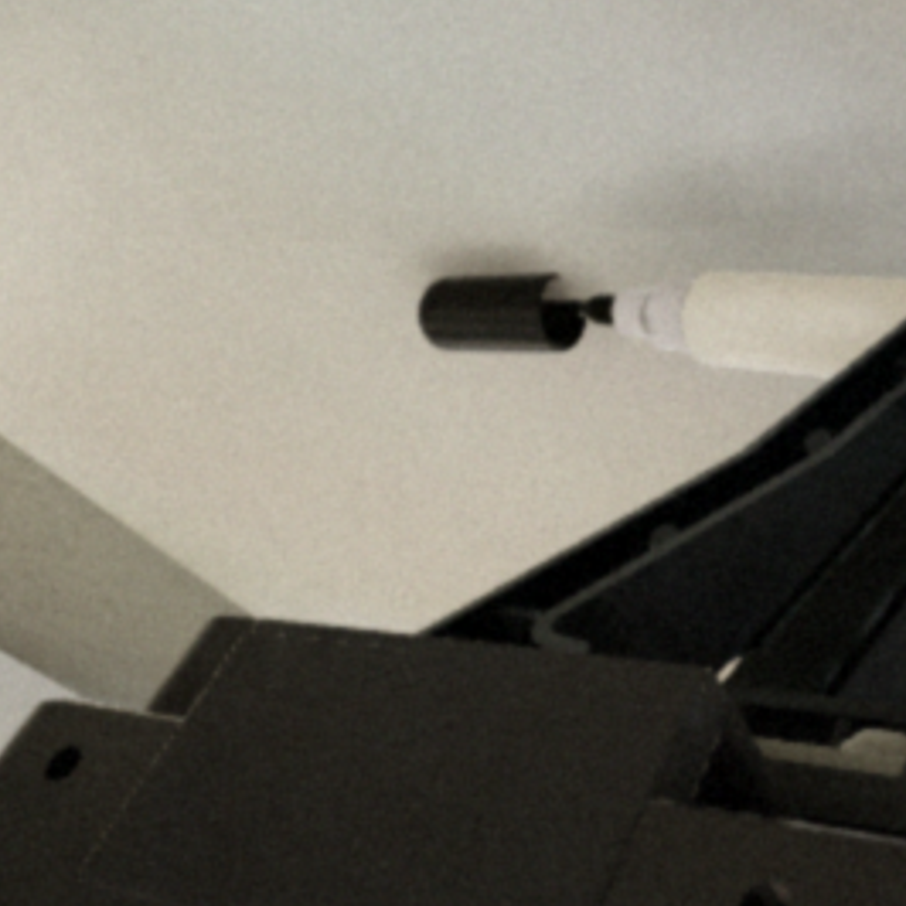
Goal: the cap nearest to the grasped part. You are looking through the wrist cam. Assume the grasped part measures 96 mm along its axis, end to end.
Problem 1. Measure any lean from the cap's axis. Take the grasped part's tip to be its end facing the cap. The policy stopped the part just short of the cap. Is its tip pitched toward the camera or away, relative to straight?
Its tip is pitched away from the camera.
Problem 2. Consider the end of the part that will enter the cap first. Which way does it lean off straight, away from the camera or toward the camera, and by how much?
Away from the camera, 4°
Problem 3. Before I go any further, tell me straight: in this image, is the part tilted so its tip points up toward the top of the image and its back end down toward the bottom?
Yes
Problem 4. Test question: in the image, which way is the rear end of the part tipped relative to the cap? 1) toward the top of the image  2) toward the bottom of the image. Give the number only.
2
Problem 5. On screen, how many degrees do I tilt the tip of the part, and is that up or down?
4°, down
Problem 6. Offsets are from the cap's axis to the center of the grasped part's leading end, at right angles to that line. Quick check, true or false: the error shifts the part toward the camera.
True
